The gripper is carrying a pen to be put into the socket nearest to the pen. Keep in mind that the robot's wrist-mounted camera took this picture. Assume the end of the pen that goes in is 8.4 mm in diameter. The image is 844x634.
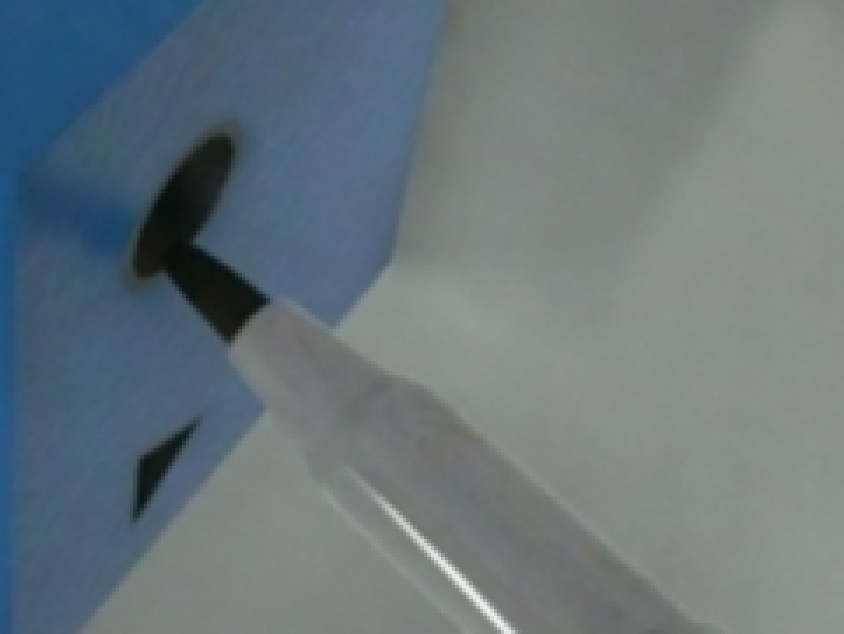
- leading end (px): (166, 246)
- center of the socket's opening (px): (184, 206)
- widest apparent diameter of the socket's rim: 167 px
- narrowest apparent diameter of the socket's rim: 54 px
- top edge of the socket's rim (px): (228, 135)
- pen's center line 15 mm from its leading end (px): (363, 427)
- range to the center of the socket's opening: 13.1 cm
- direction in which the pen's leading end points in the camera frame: [-0.75, -0.64, 0.14]
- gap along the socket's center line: 0 mm
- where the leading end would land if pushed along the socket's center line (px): (164, 244)
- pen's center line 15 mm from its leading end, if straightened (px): (398, 380)
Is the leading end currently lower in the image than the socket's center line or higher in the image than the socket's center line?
lower
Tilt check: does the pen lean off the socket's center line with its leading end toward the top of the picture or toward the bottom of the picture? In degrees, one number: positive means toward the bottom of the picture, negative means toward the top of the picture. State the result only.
-12
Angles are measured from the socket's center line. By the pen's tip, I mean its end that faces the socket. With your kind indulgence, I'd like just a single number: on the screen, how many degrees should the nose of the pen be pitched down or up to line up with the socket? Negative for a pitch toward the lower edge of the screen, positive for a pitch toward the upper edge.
-12°
